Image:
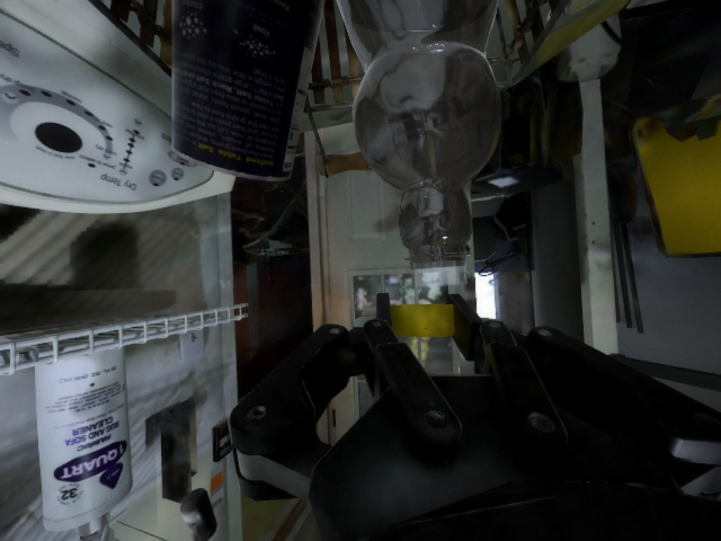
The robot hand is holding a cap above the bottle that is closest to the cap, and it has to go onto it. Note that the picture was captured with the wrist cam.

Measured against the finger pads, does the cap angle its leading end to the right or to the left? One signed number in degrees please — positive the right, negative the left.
-0.9

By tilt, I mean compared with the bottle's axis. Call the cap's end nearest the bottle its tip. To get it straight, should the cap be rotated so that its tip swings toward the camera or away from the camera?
Toward the camera

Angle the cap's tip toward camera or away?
toward

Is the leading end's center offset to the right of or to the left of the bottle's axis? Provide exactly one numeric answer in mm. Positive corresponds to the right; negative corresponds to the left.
-10

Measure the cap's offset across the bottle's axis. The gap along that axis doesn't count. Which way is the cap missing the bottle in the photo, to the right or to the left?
It's missing it to the left.
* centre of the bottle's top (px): (438, 285)
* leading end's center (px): (421, 305)
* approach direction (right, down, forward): [-0.05, -1.00, 0.03]
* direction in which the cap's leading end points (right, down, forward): [0.00, -0.99, 0.16]
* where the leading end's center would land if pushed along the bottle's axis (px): (420, 286)
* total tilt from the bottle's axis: 8.0°
